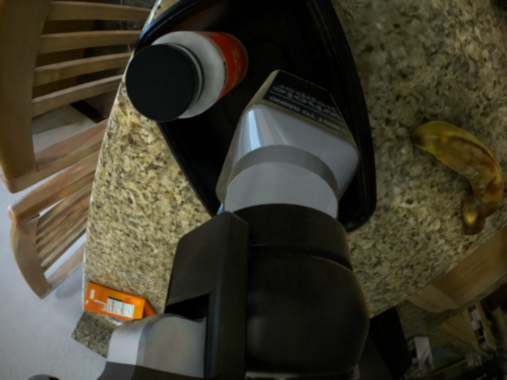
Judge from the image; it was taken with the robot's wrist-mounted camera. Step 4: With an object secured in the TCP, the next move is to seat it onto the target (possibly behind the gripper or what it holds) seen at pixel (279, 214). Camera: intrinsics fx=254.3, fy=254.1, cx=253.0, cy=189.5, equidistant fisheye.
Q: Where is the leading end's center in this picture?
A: (277, 246)

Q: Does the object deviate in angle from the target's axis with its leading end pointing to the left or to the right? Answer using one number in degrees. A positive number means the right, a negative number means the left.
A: -6

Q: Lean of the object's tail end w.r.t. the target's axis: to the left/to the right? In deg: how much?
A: Right, 6°

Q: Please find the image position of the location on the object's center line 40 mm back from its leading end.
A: (274, 367)

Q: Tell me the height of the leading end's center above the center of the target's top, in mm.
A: 10 mm

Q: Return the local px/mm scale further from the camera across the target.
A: 2.2

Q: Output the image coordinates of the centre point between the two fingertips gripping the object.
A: (272, 261)

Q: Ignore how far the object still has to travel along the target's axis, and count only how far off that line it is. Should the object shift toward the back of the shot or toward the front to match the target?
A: Toward the front

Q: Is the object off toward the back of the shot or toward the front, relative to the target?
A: Toward the back

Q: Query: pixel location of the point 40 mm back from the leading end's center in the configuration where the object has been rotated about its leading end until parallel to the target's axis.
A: (261, 360)

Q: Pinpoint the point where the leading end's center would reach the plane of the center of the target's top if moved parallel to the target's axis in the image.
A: (280, 227)

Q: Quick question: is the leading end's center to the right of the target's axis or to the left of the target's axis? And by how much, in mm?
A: Right, 1 mm

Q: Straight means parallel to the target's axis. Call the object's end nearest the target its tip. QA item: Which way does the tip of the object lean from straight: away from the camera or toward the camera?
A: The tip leans 13° toward the camera.

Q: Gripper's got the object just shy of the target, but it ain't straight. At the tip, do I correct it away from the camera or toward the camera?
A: Away
